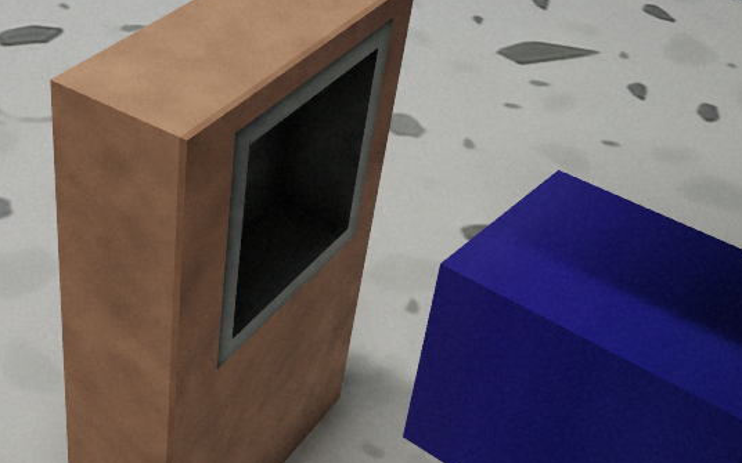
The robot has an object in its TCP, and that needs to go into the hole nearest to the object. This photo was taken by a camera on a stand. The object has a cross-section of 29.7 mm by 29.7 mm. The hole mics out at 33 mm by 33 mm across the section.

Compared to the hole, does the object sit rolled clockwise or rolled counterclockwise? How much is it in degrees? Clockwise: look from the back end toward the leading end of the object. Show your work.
Across its leading end, its midline runs from (460, 382) to (503, 213)
Matched to the hole, that would run from (462, 381) to (502, 214)
So it's rolled about 1° clockwise
So: clockwise, 1 deg
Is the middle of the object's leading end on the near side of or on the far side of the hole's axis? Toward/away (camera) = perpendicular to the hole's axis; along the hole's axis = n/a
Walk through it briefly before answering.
Leading end at (480, 302), hole at (305, 192)
Gap along the axis ≈ 27.9 mm
Pushed straight in, it lands at (306, 222)
Its miss has a component of 13.1 px to the far side
Scale that way ≈ 2.54 px/mm
Offset = 13.1 / 2.54 = 5.2 mm
So: far side
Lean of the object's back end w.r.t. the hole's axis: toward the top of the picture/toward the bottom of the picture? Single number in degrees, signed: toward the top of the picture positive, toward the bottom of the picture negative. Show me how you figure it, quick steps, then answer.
Leading end at (480, 302)
30 mm back along its center line: (697, 416)
If it were straight, that would be at (704, 405)
The difference has a component of 13.0 px toward the bottom of the picture
At about 8.19 px/mm, that's 13.0 / 8.19 = 1.6 mm
Its back end leans asin(1.6 / 30) = 3° that way, so its leading end points toward the top of the picture
So: -3
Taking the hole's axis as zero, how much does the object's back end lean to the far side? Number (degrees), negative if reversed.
-6
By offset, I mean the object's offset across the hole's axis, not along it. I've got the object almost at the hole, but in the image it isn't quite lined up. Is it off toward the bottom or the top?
bottom
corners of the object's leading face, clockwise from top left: (440, 263), (558, 169), (512, 333), (402, 437)
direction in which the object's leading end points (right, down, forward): [-0.74, -0.42, 0.52]
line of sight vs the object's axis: 73 deg
